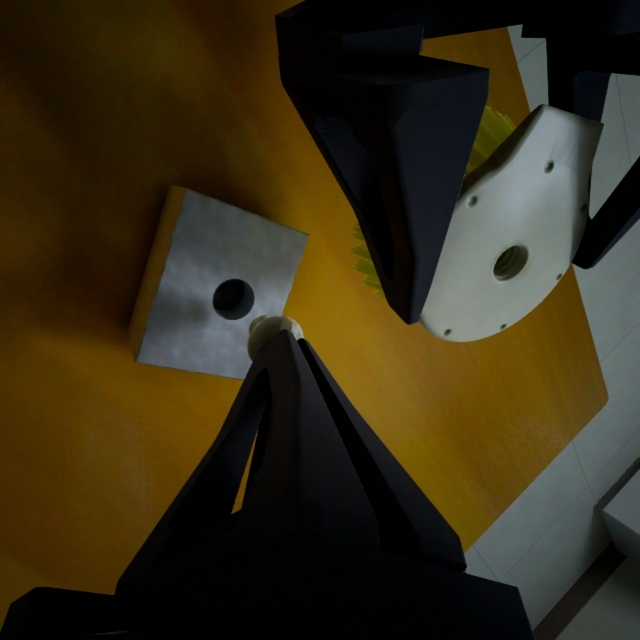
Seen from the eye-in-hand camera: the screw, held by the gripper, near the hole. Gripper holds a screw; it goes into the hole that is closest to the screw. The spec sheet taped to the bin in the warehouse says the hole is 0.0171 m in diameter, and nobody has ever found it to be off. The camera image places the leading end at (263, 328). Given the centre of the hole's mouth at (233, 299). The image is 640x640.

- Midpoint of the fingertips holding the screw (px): (283, 343)
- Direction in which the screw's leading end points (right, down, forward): [-0.41, -0.34, 0.85]
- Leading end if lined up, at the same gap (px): (248, 313)
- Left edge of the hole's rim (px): (212, 302)
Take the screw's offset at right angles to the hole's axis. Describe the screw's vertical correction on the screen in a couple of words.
Move it up
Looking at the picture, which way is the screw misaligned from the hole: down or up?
Down
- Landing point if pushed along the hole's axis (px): (248, 313)
